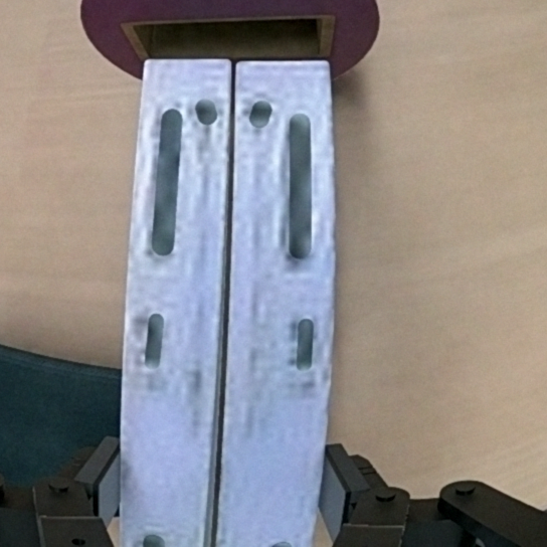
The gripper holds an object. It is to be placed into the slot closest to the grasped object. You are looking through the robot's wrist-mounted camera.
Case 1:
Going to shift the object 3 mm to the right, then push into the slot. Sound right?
No. That move goes the wrong way. Tilt the object's tail end 6 degrees nearer to the camera, pivoting on its leading end. Twist it 7 degrees anticlockwise, as seen from its tail end. Shift the object 3 mm to the left. Then guide it straight in.
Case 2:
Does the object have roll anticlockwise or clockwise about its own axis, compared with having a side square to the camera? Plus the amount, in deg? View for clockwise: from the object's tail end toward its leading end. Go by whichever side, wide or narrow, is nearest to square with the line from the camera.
clockwise, 1 degree
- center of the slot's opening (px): (229, 40)
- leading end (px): (237, 69)
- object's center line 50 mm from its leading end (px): (233, 218)
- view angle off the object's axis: 68 degrees
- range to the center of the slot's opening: 15.9 cm
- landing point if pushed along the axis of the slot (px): (238, 40)
